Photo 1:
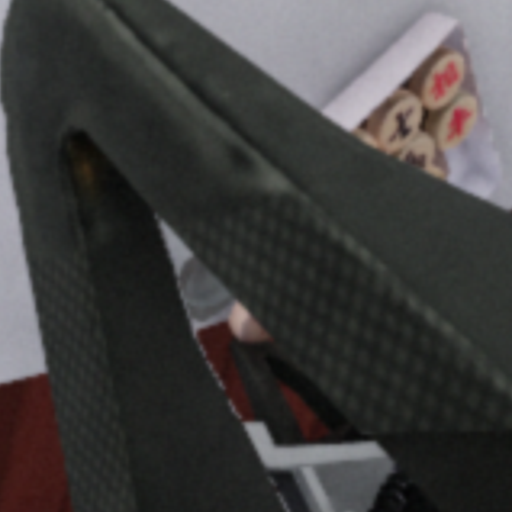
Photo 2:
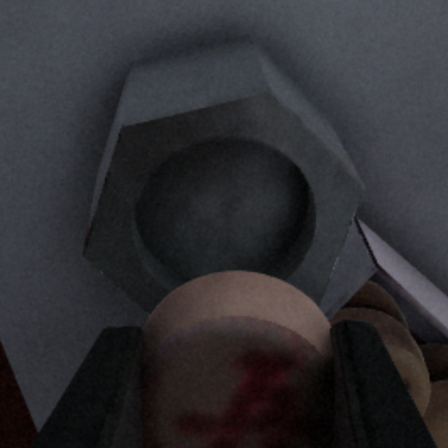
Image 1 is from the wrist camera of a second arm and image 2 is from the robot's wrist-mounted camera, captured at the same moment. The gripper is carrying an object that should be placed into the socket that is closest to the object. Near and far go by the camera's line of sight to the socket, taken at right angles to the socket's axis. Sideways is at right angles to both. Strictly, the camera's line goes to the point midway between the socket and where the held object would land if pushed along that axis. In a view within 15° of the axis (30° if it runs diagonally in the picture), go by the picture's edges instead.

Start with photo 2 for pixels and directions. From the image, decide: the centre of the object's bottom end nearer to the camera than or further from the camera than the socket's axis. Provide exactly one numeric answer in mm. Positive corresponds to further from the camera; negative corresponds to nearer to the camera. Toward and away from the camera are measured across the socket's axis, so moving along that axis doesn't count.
6.1
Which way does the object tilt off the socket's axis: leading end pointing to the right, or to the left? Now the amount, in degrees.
6 degrees right
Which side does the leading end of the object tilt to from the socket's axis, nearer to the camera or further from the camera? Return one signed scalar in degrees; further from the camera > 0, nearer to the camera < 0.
1
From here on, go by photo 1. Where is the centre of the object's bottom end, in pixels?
(257, 304)
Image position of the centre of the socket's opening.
(217, 276)
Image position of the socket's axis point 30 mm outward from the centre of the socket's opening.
(256, 315)
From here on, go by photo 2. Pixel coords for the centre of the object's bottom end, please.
(238, 353)
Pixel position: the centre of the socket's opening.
(224, 222)
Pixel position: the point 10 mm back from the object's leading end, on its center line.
(236, 413)
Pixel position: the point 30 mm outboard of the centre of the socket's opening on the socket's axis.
(244, 356)
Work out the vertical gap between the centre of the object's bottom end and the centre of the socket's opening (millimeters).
22.0
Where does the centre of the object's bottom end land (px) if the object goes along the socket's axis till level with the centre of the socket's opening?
(225, 257)
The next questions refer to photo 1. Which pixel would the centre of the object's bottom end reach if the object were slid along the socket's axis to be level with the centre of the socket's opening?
(228, 276)
